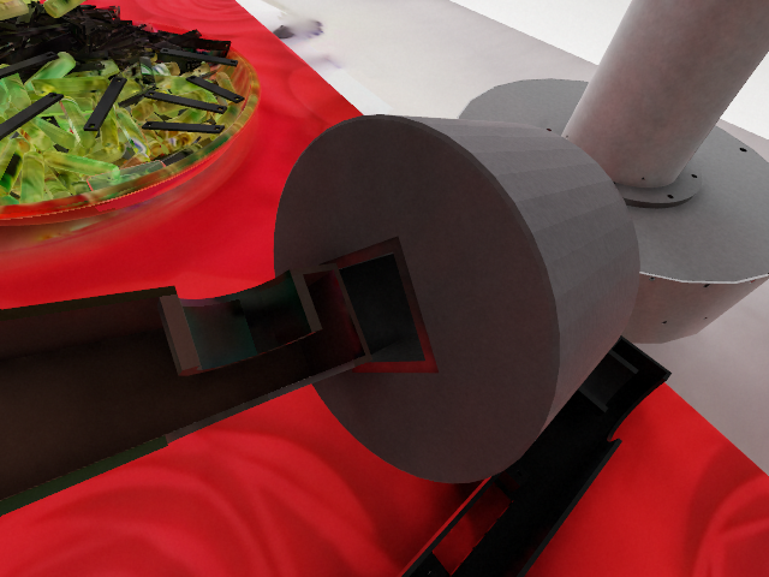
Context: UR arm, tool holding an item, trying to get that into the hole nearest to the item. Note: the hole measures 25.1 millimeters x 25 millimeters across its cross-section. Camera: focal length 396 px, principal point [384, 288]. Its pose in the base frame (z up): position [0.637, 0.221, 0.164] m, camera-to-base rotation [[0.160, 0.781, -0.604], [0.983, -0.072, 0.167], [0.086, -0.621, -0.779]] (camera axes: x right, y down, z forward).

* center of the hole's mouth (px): [372, 313]
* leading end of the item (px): [324, 325]
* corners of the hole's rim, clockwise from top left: [327, 272], [392, 251], [425, 361], [356, 362]
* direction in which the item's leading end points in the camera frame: [0.66, -0.15, 0.74]
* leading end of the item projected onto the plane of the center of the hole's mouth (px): [346, 317]
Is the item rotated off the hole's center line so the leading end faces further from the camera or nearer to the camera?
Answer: further
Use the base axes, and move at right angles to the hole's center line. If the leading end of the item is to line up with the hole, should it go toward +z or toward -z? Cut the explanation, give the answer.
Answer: +z
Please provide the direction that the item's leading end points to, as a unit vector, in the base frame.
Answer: [-0.46, 0.78, -0.43]
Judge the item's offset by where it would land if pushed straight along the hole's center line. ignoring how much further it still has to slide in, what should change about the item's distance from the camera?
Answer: make it closer
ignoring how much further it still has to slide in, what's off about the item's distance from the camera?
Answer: it's too far
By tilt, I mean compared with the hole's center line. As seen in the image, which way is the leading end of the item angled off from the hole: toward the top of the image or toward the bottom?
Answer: bottom
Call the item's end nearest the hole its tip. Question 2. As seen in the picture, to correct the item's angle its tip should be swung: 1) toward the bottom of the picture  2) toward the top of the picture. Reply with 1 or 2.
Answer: 2
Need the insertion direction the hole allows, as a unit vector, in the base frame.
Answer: [-0.50, 0.81, -0.31]
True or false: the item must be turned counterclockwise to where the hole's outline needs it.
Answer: False
